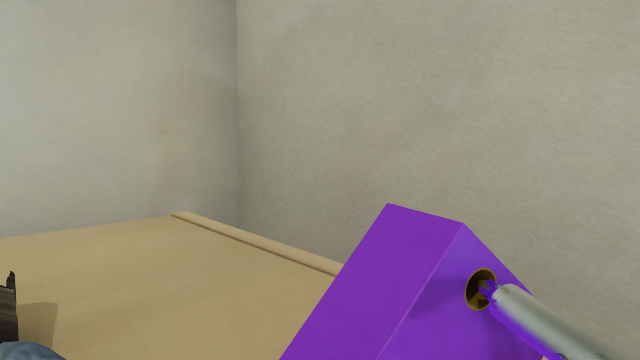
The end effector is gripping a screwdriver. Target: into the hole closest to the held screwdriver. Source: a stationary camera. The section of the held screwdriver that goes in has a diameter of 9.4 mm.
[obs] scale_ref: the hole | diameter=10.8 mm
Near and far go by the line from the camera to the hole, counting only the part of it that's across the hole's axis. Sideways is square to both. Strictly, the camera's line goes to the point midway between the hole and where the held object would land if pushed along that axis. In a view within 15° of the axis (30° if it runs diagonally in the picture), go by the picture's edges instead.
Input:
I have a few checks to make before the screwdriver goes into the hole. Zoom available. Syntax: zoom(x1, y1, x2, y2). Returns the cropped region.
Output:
zoom(430, 190, 600, 360)
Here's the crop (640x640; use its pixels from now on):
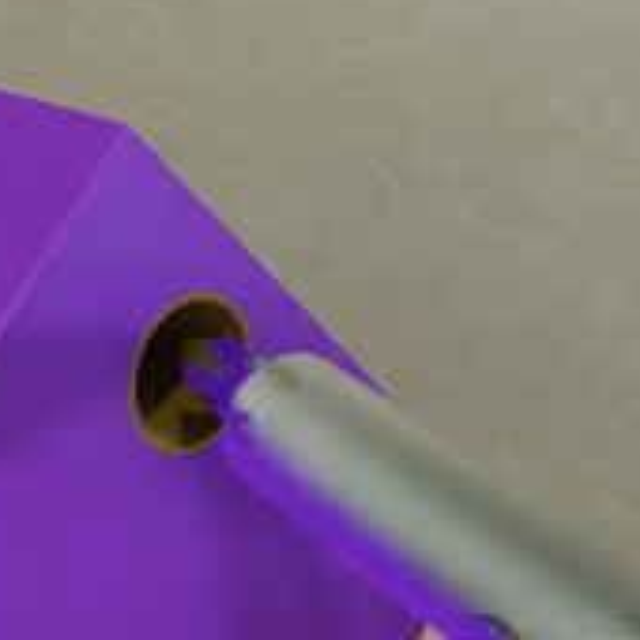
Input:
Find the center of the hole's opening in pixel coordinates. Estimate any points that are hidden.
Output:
(192,373)
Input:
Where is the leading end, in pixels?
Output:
(184,348)
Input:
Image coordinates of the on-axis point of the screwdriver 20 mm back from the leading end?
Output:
(372,480)
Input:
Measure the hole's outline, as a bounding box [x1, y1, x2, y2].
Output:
[135, 299, 246, 447]
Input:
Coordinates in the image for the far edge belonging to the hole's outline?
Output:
(240,392)
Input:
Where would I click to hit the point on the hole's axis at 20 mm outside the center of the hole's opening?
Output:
(431,470)
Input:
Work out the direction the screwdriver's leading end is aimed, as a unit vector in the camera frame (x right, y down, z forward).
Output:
[-0.27, -0.21, 0.94]
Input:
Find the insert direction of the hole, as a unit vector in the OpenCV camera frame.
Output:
[-0.47, -0.12, 0.87]
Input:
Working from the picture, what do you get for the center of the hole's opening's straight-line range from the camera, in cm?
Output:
14.7 cm
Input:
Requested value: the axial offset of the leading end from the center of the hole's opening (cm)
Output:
0.14
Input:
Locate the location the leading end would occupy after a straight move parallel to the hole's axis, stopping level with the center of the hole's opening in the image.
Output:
(170,343)
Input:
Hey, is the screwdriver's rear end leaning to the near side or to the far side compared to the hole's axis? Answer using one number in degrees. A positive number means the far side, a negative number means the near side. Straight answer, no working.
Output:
-9
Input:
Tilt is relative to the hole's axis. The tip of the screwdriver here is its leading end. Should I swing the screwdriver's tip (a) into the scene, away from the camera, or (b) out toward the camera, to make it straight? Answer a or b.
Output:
b
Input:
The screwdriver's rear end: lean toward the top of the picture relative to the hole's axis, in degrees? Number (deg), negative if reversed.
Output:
-9
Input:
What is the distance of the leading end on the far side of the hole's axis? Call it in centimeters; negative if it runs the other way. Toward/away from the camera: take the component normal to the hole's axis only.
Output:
-0.31
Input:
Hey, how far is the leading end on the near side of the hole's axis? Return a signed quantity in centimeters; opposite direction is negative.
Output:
0.31
